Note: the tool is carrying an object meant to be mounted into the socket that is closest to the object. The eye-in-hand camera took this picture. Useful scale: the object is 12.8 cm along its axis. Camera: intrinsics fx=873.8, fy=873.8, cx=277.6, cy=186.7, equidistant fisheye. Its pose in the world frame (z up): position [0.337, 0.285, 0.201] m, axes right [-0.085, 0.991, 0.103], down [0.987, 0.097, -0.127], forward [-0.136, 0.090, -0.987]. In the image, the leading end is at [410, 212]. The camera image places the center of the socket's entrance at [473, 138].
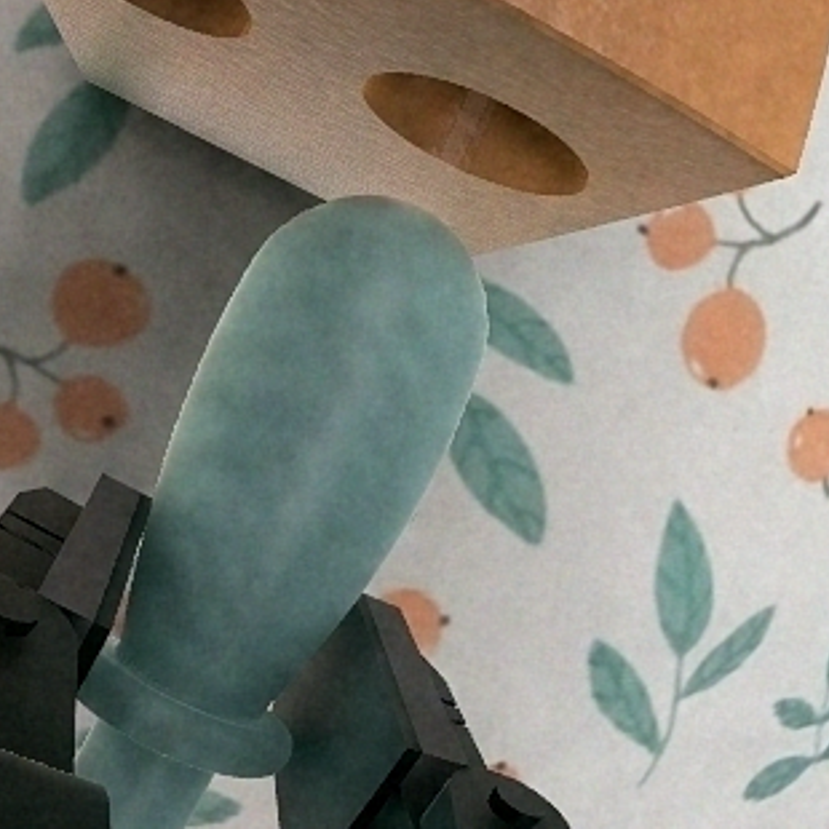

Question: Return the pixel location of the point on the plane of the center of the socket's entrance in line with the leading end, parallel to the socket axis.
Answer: [450, 127]
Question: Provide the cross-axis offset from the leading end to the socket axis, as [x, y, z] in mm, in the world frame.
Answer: [1.2, 3.1, 0.5]
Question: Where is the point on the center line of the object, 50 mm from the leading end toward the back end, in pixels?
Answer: [239, 581]
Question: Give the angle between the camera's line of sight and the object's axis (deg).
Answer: 67 deg
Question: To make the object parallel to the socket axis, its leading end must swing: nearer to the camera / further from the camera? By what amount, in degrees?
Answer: Nearer, 11 deg
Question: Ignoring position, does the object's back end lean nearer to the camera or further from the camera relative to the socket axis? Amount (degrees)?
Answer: Nearer, 11 deg
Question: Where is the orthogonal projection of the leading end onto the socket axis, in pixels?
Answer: [434, 223]
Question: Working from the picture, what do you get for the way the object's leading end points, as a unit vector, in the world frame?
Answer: [-0.91, 0.37, -0.19]
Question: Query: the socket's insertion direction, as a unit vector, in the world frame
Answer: [-0.93, 0.37, 0.00]
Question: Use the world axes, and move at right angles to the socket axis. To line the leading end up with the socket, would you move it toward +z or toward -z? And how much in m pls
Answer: +z, 0.0005 m
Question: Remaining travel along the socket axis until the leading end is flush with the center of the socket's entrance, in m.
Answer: 0.0124 m
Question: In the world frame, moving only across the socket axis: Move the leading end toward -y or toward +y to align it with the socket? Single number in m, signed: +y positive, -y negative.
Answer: 0.0031
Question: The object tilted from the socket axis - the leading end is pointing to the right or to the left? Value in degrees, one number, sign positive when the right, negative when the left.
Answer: -2
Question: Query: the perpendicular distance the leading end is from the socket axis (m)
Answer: 0.0034 m
